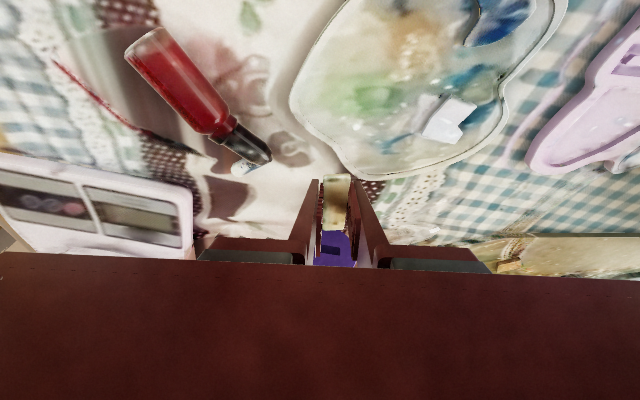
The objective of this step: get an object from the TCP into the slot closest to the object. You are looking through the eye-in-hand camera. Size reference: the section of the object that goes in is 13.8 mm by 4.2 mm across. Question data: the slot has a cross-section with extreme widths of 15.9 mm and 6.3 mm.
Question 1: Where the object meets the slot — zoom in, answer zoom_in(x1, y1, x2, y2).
zoom_in(240, 150, 390, 300)
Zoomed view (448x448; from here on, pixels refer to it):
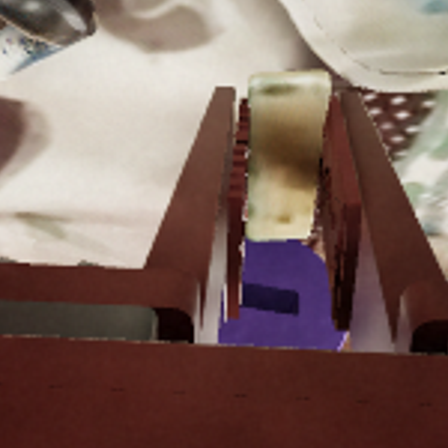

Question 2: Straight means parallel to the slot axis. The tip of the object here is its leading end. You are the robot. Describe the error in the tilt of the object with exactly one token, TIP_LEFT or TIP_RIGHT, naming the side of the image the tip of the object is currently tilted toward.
TIP_RIGHT

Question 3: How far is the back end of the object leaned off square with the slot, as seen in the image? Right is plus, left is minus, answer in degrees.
-13°

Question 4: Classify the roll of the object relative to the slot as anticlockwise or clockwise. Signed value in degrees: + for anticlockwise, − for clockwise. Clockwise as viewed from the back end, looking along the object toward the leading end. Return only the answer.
2

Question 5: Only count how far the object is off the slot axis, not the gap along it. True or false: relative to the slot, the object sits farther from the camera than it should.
True

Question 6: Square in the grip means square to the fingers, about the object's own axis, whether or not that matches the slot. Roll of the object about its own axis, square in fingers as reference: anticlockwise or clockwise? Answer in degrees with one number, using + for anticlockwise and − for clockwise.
3

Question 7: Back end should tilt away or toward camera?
toward

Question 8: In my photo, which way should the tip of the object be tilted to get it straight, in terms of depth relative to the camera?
Away from the camera
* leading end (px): (276,235)
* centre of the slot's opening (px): (261,297)
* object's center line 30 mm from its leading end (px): (284,111)
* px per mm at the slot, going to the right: 4.9
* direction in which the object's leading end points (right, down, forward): [-0.02, 0.82, 0.57]
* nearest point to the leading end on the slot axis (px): (272,268)
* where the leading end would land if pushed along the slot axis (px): (265,264)
